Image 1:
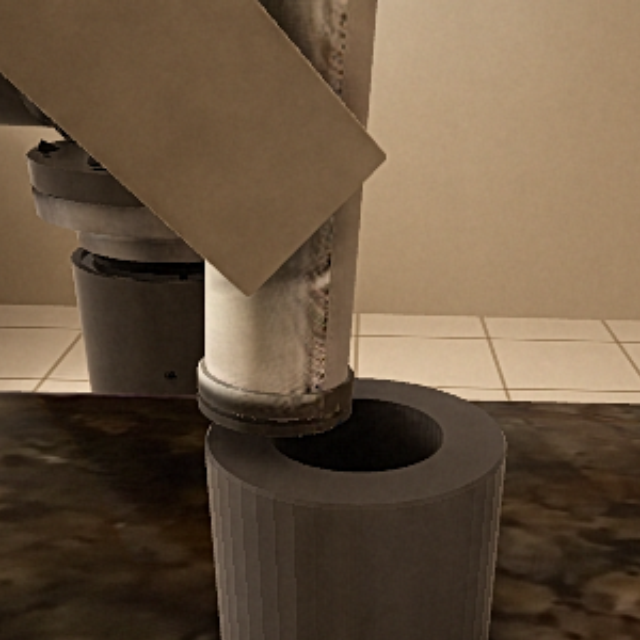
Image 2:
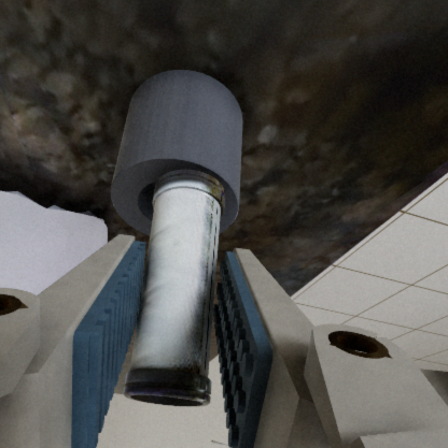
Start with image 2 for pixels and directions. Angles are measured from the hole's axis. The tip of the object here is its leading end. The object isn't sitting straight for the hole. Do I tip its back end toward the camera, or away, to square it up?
Toward
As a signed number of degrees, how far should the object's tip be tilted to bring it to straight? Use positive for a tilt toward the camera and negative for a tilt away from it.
-4°
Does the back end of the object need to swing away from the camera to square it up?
No
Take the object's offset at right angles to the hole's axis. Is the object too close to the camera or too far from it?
Too close
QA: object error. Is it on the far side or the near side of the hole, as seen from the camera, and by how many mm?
Near side, 10.3 mm
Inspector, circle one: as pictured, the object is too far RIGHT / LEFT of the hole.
Right
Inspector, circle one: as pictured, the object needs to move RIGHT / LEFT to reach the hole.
Left
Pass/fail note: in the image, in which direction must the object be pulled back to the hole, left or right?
Left
